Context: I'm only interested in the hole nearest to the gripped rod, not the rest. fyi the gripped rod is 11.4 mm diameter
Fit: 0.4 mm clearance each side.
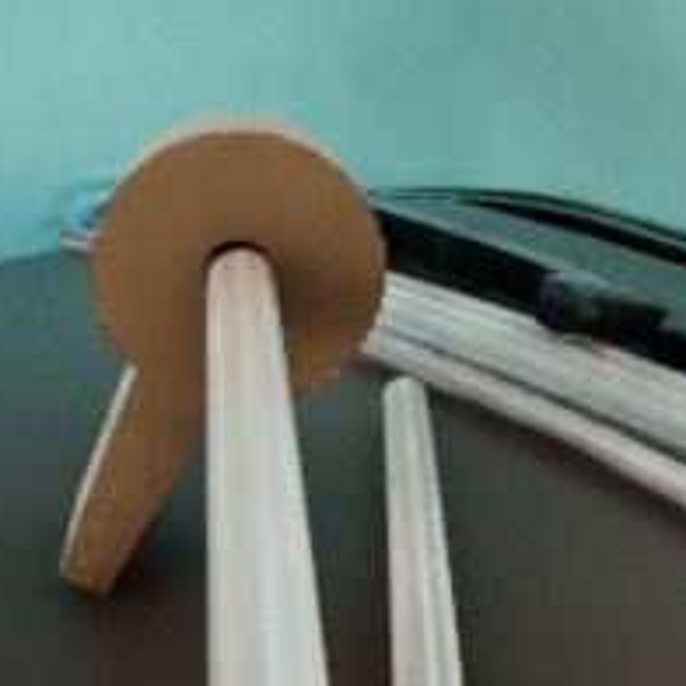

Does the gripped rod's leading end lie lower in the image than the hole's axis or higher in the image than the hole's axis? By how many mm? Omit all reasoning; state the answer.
0 mm
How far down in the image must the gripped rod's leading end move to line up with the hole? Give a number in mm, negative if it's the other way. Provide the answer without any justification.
0
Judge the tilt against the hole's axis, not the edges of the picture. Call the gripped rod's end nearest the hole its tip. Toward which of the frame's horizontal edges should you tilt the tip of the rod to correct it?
Toward the bottom edge
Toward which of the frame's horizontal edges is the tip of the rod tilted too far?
Toward the top edge
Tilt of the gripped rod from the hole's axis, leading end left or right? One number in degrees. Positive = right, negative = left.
0
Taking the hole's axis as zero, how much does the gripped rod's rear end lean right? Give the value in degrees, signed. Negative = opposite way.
0
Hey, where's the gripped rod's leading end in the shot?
(240, 279)
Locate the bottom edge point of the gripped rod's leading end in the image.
(240, 309)
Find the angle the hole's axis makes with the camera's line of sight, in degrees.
12 deg
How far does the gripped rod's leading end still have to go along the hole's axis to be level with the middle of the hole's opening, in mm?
Unclear when looking along the axis: about 0 to 14 mm. A look from the side would help.
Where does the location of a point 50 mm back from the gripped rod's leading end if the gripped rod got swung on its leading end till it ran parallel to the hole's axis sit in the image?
(246, 354)
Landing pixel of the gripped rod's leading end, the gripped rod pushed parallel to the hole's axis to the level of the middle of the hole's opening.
(239, 274)
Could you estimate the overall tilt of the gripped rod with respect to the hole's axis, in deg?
7 deg
